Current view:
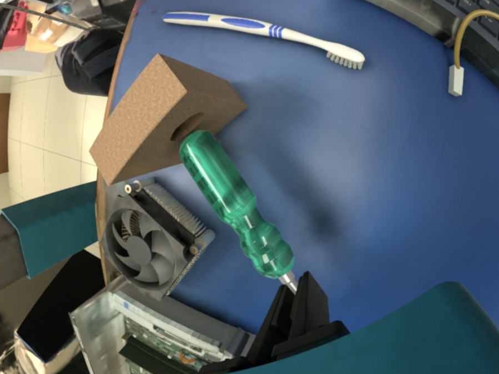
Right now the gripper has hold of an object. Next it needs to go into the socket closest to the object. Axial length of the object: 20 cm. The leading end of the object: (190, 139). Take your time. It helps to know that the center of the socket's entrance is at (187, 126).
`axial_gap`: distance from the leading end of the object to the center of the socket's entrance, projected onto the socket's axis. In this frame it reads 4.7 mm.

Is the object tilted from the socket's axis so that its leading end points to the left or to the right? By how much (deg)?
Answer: 1 degree right
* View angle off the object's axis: 69 degrees
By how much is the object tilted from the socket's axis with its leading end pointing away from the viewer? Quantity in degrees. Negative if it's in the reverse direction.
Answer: +4
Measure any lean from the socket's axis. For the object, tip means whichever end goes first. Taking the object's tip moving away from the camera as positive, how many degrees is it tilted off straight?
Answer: 4°
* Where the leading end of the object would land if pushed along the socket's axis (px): (186, 133)
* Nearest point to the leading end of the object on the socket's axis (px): (191, 133)
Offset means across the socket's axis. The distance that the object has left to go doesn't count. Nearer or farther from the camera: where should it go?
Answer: nearer
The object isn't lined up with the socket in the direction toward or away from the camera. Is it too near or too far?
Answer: Too far
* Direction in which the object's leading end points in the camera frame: [-0.58, -0.81, 0.01]
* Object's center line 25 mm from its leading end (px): (213, 171)
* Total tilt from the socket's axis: 4 degrees
